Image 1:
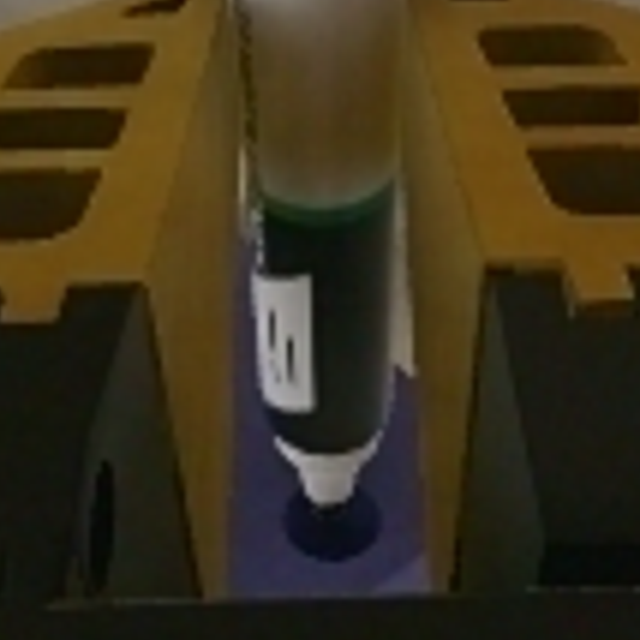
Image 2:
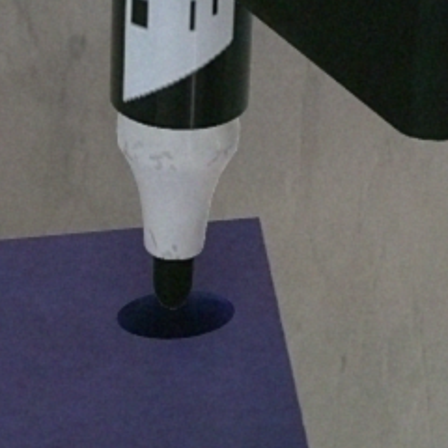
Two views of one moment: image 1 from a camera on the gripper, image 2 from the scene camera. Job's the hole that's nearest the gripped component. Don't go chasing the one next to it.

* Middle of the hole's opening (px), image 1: (332, 519)
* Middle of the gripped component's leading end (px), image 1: (329, 513)
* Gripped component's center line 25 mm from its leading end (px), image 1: (327, 407)
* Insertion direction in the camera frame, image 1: [0.00, 0.81, 0.59]
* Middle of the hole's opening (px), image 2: (175, 314)
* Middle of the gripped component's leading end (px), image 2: (171, 307)
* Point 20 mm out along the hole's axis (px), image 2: (163, 148)
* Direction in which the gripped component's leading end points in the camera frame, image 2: [-0.03, 0.87, 0.49]
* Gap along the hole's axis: 0.9 mm
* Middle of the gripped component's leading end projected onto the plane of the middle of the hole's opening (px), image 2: (172, 315)
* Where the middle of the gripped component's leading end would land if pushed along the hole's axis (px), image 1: (329, 518)

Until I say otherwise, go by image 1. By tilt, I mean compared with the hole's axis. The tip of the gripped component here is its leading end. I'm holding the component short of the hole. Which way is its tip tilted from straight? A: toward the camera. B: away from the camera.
B

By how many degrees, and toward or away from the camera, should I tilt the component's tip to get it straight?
8 degrees, toward the camera.

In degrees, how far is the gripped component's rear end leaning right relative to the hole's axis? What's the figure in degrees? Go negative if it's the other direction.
-1

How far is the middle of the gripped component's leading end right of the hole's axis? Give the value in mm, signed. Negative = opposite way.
-0.3

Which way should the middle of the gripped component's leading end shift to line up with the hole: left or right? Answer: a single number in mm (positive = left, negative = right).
-0.3

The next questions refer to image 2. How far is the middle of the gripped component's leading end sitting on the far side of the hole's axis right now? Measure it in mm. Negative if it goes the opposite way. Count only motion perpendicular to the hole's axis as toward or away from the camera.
-0.1
